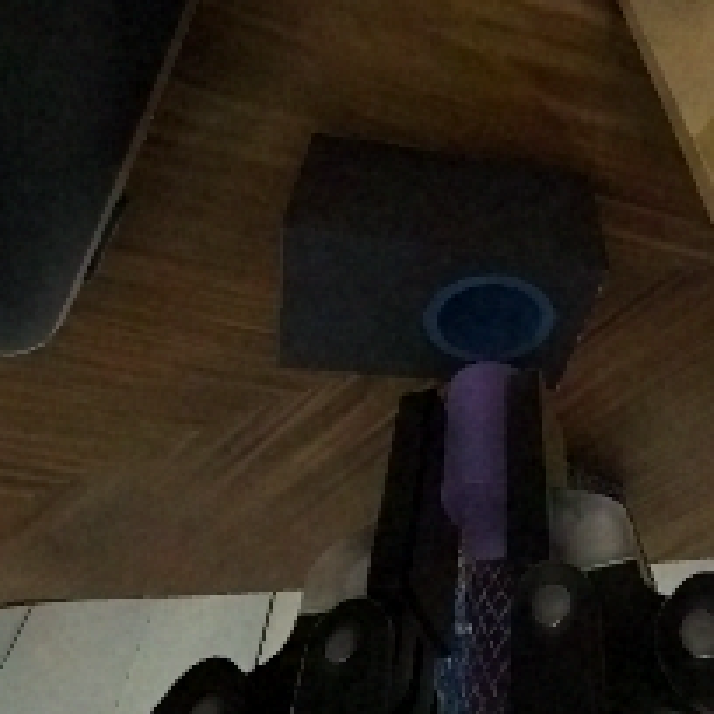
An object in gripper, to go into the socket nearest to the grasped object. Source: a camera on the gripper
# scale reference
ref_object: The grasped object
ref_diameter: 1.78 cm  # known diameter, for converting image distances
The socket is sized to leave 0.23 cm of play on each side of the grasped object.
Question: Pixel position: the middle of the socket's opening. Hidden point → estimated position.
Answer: [489, 320]
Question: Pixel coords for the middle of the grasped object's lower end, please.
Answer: [489, 386]
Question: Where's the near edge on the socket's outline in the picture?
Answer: [489, 284]
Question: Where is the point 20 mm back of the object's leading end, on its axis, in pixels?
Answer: [488, 476]
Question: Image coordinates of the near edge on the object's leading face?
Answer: [489, 359]
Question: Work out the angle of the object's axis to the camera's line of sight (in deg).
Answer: 52
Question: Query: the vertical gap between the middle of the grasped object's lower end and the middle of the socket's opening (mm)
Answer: 8.6
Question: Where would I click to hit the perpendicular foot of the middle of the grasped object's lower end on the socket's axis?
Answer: [490, 354]
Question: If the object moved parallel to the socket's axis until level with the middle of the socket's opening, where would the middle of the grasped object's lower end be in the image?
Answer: [489, 352]
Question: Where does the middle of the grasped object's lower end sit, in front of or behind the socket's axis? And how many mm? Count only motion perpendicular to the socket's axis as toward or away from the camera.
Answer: 10.6 mm behind
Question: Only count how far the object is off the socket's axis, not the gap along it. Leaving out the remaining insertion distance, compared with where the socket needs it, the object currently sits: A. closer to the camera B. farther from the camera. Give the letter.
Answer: B
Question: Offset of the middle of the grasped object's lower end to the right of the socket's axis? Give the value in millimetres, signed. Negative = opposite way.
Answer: -0.3
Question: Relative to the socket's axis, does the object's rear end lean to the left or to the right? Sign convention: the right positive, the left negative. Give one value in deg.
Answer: -1
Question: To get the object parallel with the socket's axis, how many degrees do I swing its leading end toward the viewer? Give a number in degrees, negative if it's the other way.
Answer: 3
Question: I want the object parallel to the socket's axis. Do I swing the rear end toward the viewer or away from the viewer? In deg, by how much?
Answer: 3 degrees away
